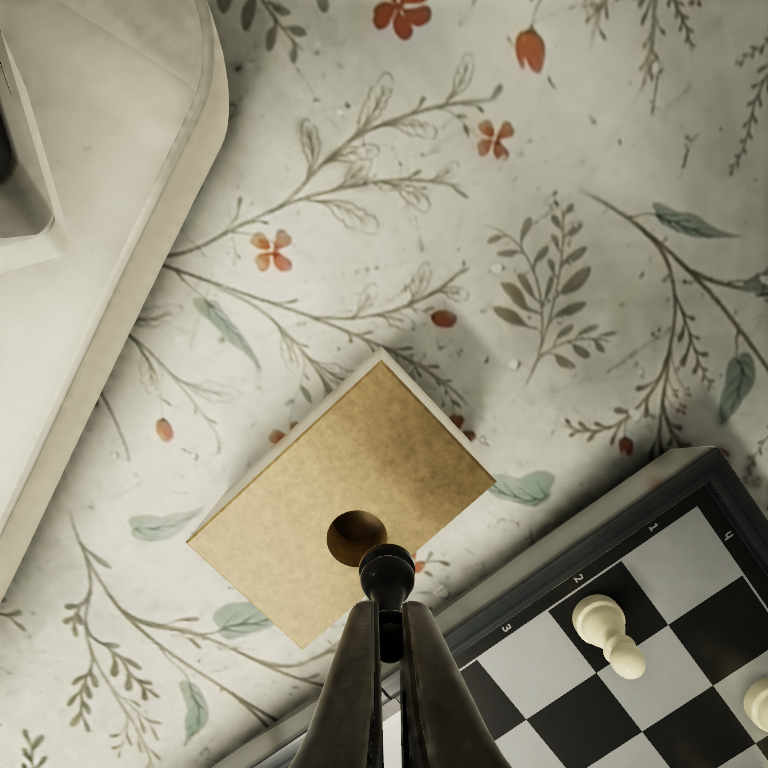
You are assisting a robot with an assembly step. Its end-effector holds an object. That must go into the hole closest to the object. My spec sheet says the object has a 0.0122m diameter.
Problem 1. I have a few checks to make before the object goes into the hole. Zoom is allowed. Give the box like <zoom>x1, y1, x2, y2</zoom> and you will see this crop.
<zoom>260, 440, 550, 730</zoom>
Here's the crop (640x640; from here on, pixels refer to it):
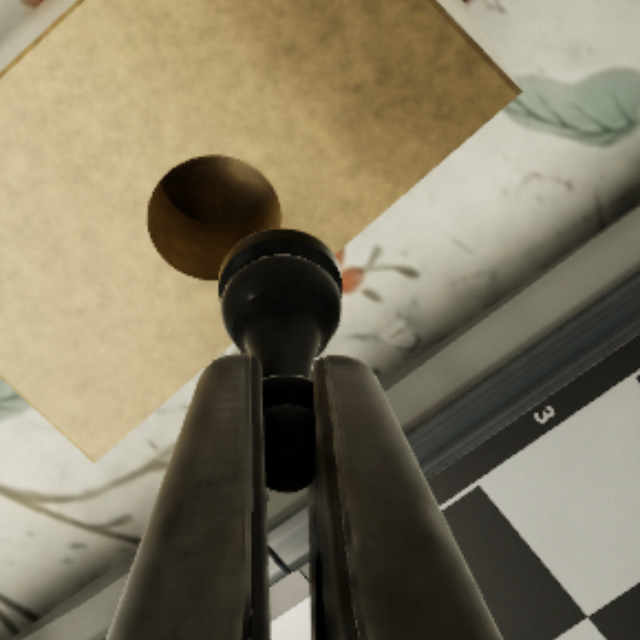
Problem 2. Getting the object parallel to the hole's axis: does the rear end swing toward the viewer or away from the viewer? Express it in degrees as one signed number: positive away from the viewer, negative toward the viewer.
-10
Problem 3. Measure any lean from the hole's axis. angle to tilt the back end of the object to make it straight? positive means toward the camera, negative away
+10°
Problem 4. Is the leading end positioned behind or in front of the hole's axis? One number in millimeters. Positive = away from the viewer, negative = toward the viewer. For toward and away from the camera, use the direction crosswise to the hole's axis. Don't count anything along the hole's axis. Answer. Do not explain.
-5.4
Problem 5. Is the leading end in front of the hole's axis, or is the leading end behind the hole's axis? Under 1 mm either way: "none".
In front
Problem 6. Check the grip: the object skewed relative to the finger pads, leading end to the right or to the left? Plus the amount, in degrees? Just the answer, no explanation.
0°
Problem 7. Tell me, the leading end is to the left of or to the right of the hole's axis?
Right
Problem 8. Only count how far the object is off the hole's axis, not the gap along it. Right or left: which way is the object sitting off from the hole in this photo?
right
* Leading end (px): [280, 276]
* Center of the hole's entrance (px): [214, 218]
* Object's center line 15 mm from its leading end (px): [284, 393]
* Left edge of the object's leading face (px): [218, 275]
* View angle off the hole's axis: 27°
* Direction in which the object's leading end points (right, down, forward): [-0.02, -0.33, 0.94]
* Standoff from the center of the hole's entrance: 22.4 mm
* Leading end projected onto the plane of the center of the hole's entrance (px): [276, 178]
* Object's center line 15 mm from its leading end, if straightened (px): [283, 368]
